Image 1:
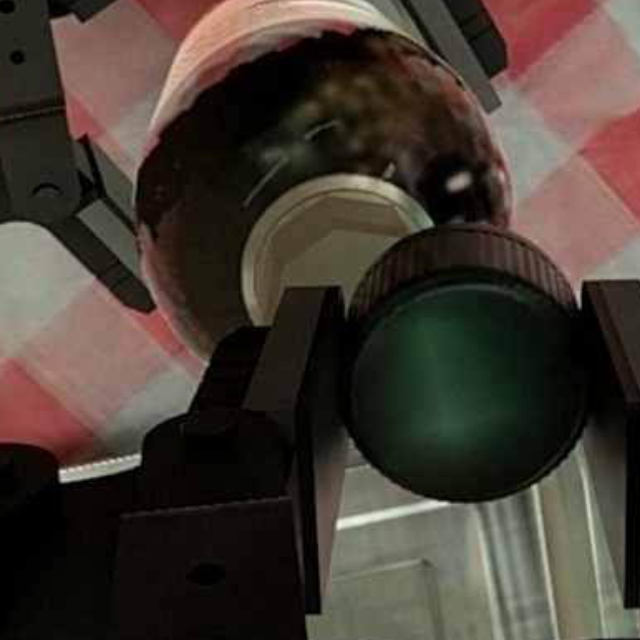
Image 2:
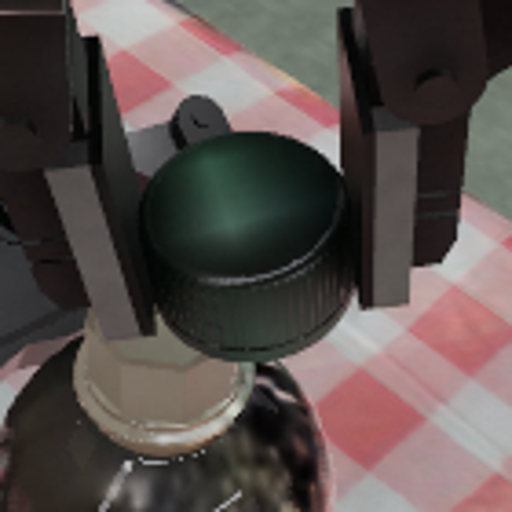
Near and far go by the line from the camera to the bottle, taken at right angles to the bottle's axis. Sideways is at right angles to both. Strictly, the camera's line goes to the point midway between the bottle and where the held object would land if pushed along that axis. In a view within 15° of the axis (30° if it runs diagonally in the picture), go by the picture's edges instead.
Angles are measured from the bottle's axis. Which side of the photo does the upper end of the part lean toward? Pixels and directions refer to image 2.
The left.
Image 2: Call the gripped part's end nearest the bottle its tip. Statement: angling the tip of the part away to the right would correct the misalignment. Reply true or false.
false
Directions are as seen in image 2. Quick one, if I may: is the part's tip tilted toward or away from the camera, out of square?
Away
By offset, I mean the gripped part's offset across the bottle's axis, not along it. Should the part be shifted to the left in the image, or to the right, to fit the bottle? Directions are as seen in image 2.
It should be shifted to the left.
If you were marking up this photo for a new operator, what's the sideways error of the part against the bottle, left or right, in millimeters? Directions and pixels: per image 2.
Right, 12.9 mm
